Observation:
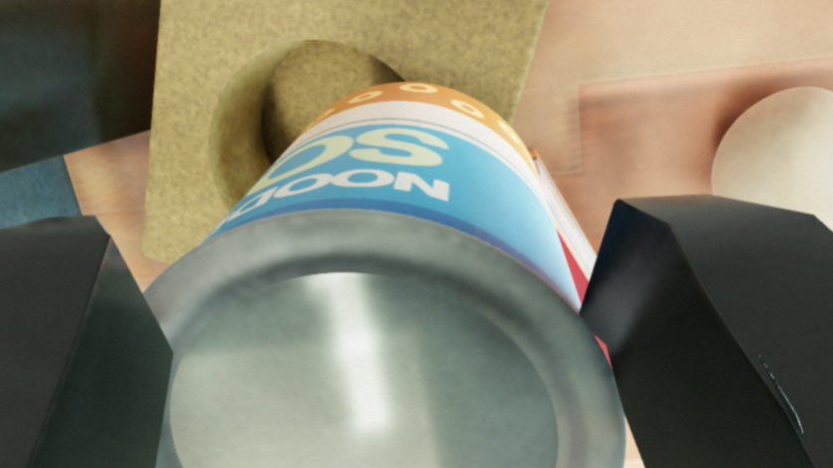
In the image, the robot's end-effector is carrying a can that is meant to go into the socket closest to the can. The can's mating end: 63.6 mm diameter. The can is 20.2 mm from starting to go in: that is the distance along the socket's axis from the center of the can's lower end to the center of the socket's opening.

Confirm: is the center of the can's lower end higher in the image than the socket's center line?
no
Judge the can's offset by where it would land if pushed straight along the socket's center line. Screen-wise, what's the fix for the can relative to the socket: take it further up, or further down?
Take it further up on the screen.
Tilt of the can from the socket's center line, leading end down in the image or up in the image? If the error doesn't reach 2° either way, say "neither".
up
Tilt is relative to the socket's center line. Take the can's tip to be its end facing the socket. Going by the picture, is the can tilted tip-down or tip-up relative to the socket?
tip-up
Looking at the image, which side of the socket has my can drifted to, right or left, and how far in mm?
Right, 27.9 mm
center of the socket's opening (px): [321, 163]
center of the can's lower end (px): [410, 213]
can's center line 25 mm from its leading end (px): [400, 259]
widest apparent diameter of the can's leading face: 262 px
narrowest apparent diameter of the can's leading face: 242 px
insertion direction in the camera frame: [0.15, -0.35, 0.93]
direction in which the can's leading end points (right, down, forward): [0.08, -0.40, 0.91]
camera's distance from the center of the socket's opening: 17.6 cm
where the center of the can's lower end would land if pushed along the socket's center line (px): [421, 189]
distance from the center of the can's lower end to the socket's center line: 28.6 mm
